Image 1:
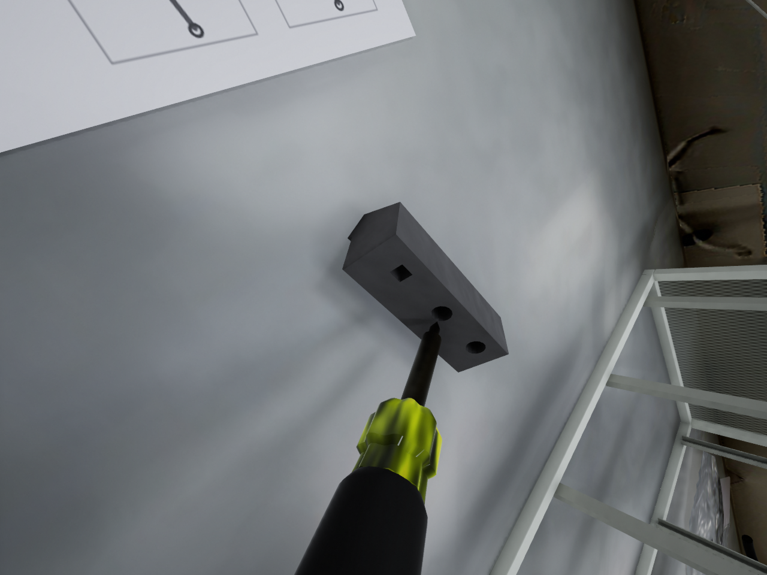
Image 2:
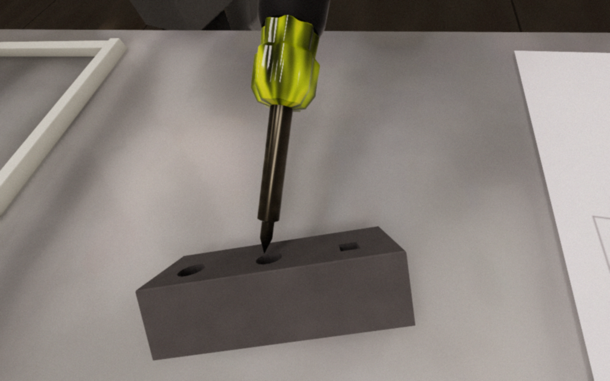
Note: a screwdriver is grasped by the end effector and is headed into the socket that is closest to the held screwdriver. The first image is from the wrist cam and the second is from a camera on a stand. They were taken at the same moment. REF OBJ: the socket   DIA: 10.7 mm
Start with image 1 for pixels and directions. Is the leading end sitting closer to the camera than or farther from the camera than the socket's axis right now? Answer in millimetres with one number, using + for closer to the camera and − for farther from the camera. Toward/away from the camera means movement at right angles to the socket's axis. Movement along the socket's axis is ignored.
-4.9
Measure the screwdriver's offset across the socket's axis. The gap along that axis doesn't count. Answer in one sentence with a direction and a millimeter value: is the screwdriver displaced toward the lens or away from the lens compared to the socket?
It is displaced 4.9 mm away from the lens.
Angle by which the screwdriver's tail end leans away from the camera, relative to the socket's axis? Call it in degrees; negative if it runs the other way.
-13
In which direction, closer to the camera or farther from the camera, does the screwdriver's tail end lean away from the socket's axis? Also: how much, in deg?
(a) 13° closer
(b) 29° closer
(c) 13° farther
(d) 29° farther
a
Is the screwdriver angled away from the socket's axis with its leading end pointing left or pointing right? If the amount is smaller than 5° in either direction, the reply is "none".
right
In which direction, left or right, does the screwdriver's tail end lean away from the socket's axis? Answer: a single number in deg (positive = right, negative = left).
-10
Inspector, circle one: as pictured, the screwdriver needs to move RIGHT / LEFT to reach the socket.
Right
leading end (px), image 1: (437,321)
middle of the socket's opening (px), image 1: (441,313)
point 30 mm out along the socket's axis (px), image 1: (443,364)
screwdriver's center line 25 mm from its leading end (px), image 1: (427,352)
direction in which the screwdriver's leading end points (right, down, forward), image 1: [0.30, -0.47, 0.83]
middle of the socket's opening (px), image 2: (269,258)
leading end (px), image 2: (264,253)
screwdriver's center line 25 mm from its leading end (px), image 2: (271,195)
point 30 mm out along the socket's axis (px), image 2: (255,184)
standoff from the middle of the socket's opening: 0.5 mm
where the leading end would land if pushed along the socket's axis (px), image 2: (264,255)
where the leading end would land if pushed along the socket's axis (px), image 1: (437,320)
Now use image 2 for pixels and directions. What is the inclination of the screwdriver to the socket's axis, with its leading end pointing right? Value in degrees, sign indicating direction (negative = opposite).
-17
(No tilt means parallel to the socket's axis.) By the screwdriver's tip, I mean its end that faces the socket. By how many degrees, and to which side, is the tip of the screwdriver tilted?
17° to the left
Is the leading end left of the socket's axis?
yes
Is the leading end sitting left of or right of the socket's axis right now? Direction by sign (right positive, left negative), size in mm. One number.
-1.6
